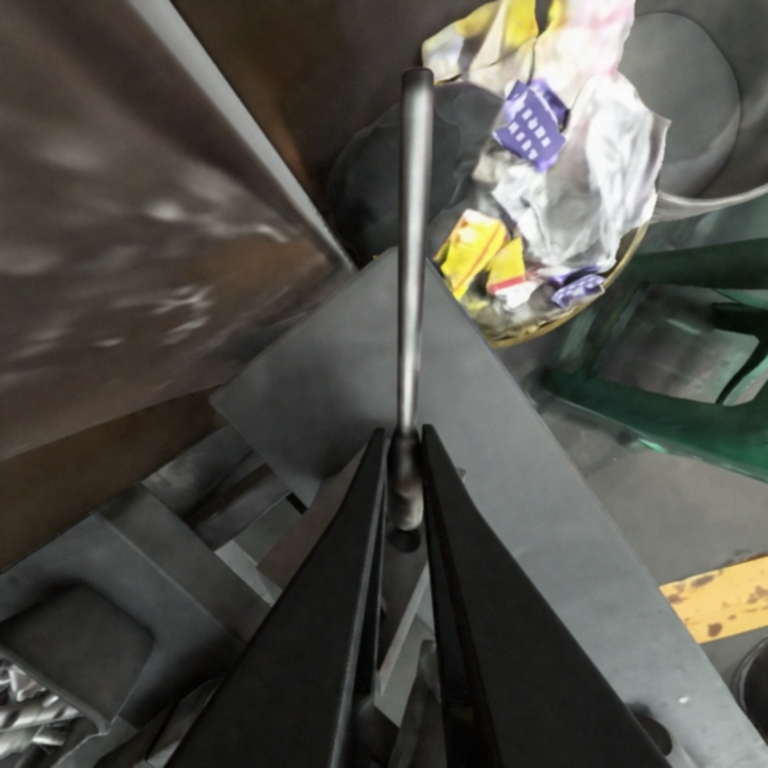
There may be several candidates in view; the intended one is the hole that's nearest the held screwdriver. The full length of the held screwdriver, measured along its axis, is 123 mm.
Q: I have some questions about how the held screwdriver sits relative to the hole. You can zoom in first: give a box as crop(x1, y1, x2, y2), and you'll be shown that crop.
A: crop(320, 390, 490, 560)
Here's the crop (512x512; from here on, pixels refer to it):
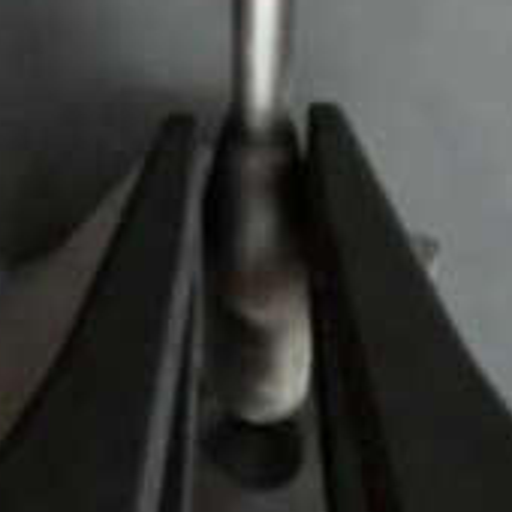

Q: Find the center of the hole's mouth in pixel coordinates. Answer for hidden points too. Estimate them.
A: [248, 436]

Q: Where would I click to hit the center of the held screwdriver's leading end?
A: [252, 373]

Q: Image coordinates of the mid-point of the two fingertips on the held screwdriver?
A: [251, 140]

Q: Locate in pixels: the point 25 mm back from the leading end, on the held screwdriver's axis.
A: [256, 259]

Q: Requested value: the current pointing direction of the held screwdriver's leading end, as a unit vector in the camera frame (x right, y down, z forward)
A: [0.02, 0.81, 0.58]

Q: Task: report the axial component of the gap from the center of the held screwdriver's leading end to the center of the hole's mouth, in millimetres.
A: 6.6

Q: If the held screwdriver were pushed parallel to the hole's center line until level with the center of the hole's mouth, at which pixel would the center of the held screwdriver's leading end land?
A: [251, 401]

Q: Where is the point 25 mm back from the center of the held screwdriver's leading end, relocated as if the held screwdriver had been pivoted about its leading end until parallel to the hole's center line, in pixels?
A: [256, 249]

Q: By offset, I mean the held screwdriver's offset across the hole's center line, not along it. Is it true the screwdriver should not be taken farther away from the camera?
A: Yes

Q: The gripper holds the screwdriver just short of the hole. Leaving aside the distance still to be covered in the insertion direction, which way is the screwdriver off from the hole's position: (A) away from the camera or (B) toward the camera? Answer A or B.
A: A

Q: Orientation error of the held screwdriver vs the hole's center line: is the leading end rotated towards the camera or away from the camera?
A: away

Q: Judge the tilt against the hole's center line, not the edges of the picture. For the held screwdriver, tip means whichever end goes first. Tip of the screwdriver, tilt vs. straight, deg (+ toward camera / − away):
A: -3°

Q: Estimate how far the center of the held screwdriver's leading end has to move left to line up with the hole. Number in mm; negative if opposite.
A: 0.2

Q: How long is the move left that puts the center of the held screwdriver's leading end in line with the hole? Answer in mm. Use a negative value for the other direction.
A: 0.2
